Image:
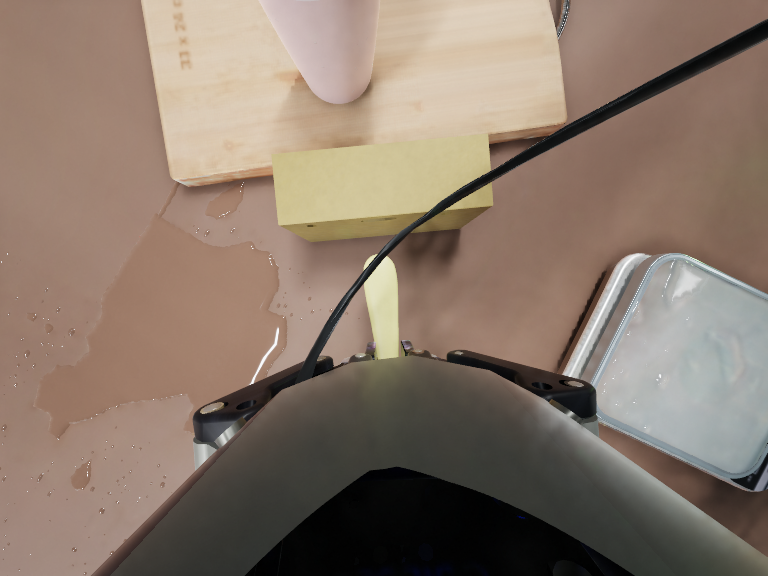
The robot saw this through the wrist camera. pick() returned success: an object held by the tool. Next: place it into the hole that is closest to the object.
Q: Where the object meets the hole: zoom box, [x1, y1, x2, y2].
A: [250, 190, 470, 410]
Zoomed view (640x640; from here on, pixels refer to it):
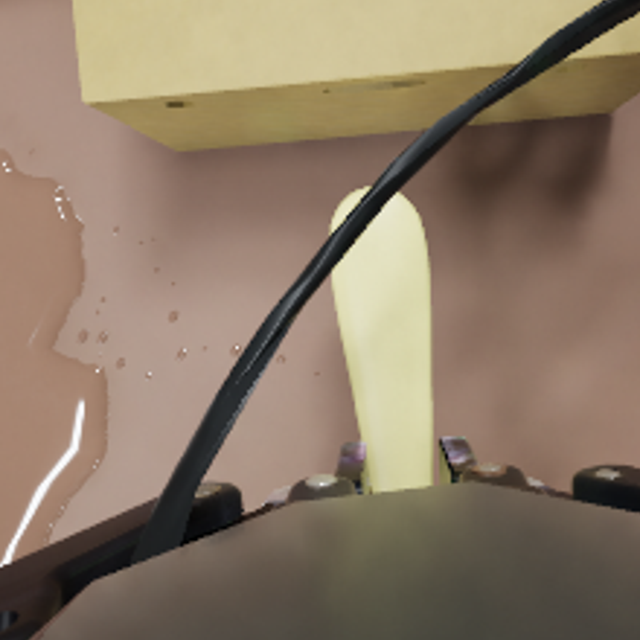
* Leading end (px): (371,186)
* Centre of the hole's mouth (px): (374,86)
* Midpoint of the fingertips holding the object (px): (399,476)
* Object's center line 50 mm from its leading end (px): (391,398)
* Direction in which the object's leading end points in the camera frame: [-0.09, -1.00, -0.01]
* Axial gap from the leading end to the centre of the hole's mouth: 22.0 mm
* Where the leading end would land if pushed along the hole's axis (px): (363,92)
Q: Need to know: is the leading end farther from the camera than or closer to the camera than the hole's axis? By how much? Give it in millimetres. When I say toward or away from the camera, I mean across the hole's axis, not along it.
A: Can't tell exactly from this view: somewhere between 4.0 mm closer and 7.0 mm farther. A closer look or another angle would help.
